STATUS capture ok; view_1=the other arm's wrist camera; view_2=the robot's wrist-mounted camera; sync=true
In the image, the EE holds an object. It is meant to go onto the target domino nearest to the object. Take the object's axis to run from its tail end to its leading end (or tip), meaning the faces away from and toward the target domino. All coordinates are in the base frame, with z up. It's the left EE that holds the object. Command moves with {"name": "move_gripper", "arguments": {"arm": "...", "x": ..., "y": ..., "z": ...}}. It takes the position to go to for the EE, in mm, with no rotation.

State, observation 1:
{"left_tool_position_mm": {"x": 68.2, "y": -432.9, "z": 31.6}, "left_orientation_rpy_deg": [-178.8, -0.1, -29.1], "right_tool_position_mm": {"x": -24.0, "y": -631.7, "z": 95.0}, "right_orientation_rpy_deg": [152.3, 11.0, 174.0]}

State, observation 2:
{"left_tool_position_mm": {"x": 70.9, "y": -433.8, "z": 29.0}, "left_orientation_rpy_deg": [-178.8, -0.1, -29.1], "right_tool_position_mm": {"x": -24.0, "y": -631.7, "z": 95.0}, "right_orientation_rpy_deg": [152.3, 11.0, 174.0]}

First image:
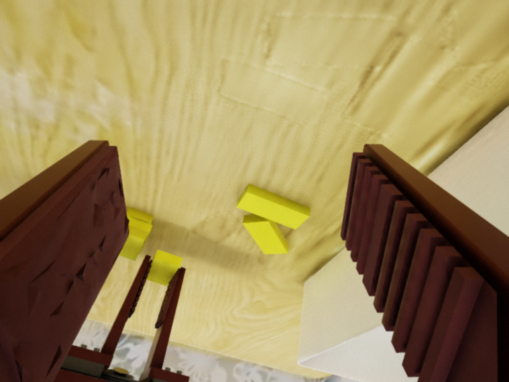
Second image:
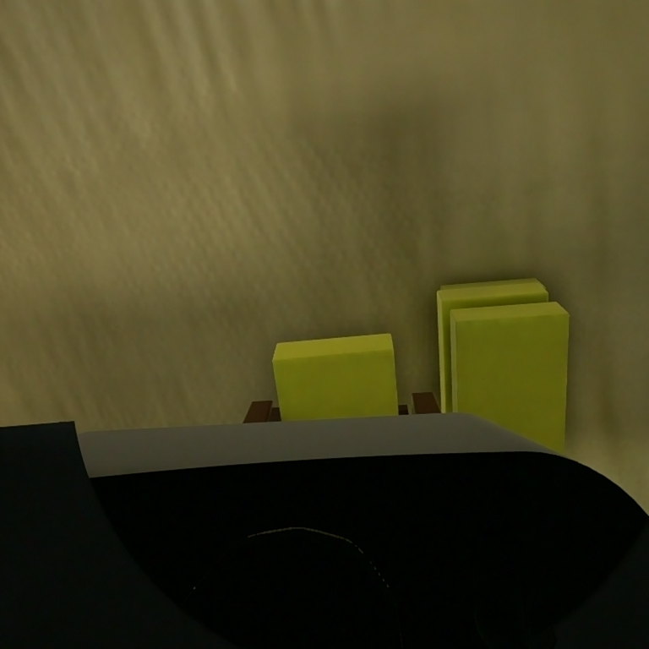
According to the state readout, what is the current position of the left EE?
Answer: {"x": 70.9, "y": -433.8, "z": 29.0}
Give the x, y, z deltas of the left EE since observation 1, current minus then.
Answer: {"x": 2.7, "y": -0.9, "z": -2.6}
